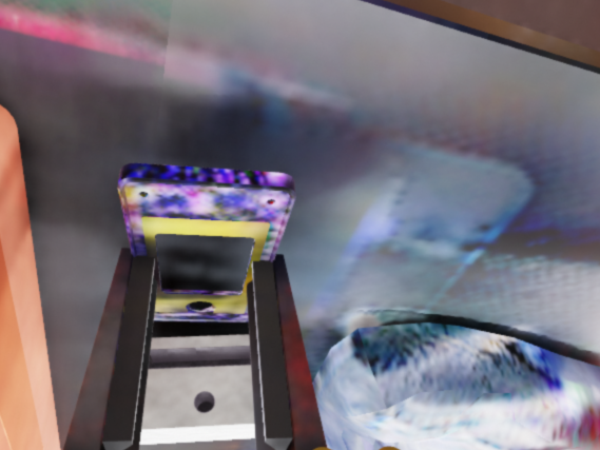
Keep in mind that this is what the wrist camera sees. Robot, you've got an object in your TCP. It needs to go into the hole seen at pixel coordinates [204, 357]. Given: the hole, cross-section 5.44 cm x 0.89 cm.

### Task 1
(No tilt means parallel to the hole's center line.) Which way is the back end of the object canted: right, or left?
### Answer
It's canted right.
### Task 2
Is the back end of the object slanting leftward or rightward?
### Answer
It slants rightward.
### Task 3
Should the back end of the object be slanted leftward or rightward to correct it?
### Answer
It should be slanted leftward.
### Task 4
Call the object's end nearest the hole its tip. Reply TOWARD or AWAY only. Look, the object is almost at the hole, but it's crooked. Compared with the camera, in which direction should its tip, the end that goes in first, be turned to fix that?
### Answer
TOWARD
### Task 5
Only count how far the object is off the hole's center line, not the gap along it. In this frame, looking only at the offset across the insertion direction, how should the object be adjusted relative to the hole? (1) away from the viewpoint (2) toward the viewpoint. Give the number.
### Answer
2
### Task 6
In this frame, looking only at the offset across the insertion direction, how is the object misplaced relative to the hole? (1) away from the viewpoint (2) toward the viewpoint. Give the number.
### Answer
1
